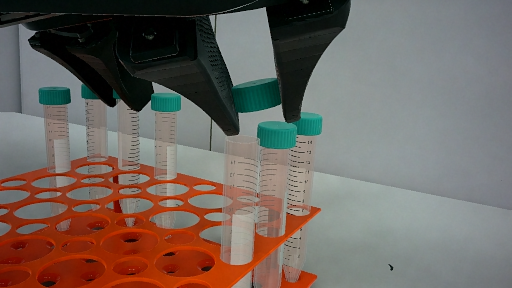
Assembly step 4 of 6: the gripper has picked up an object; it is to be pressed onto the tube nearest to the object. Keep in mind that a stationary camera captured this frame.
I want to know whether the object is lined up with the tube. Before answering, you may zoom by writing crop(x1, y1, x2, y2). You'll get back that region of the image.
crop(210, 60, 320, 170)
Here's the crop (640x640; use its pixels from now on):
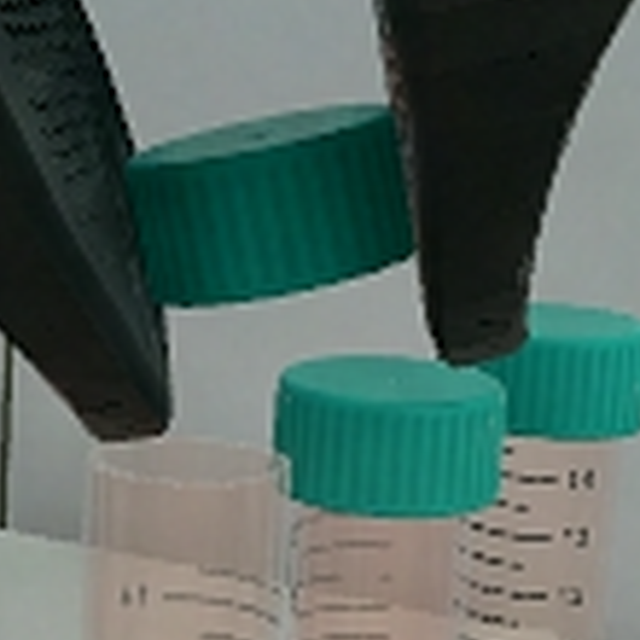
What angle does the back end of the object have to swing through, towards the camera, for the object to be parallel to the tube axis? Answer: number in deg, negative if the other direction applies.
0
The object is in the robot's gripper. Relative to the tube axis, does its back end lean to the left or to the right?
left
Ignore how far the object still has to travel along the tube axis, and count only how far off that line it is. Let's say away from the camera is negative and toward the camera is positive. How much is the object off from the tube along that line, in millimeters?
+11.9 mm
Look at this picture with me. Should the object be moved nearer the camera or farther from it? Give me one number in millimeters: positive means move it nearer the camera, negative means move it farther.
-11.9 mm
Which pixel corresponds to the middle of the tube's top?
(189, 458)
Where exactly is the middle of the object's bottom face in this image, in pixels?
(288, 270)
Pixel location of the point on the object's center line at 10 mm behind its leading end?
(261, 140)
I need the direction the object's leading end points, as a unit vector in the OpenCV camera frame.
[0.20, 0.95, 0.24]
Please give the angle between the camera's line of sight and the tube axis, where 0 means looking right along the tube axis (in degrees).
76°
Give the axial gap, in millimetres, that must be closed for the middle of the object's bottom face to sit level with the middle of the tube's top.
17.8 mm
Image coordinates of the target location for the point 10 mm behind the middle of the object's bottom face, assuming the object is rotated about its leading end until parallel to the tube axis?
(294, 137)
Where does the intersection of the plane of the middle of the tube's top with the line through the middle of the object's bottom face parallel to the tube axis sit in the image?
(276, 499)
